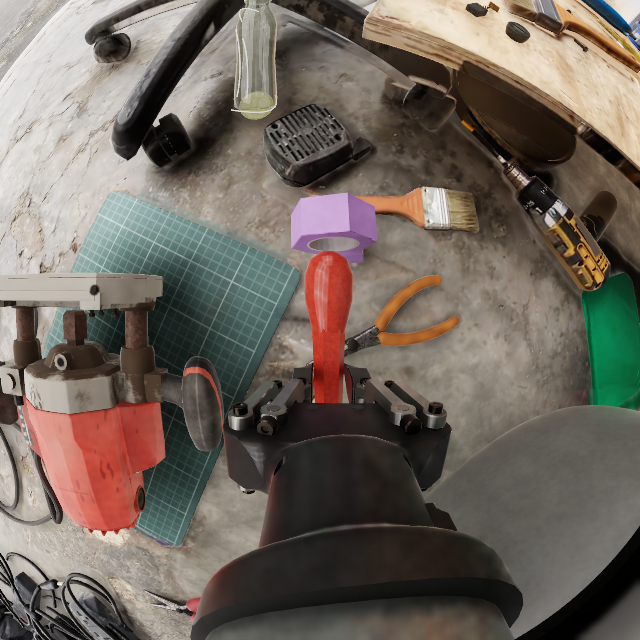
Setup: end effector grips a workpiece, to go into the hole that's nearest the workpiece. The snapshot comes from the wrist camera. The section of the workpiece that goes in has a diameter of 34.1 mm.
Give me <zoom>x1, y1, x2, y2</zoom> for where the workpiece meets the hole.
<zoom>250, 160, 480, 390</zoom>
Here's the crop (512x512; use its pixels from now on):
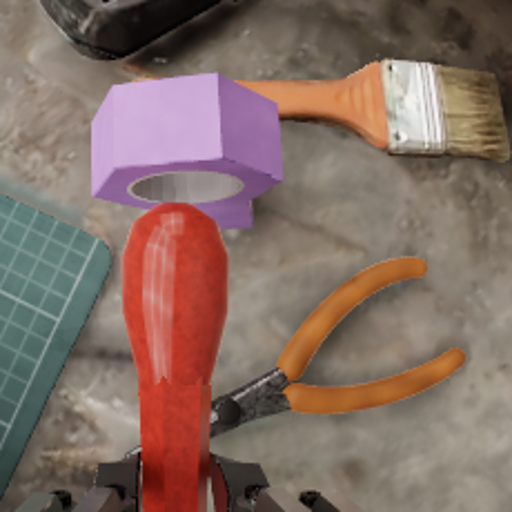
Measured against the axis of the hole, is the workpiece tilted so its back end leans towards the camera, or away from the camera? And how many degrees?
away, 1 degree
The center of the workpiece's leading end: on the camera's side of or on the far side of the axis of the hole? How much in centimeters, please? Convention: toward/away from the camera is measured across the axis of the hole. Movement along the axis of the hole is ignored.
Unclear from this view: somewhere between 3.30 cm to the camera's side and 2.00 cm to the camera's side. A closer look or another angle would help.
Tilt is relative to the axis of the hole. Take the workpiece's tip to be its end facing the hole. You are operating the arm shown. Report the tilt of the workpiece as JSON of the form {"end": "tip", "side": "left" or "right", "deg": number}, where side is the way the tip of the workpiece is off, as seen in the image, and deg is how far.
{"end": "tip", "side": "right", "deg": 2}
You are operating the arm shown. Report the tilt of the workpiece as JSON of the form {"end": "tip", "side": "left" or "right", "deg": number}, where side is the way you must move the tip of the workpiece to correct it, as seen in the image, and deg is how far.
{"end": "tip", "side": "left", "deg": 2}
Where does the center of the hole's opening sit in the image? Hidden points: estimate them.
[185, 188]
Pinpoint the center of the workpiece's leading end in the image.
[174, 207]
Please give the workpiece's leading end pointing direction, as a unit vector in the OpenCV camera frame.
[0.00, -1.00, 0.04]
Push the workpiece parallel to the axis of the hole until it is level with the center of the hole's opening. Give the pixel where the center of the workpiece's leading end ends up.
[173, 168]
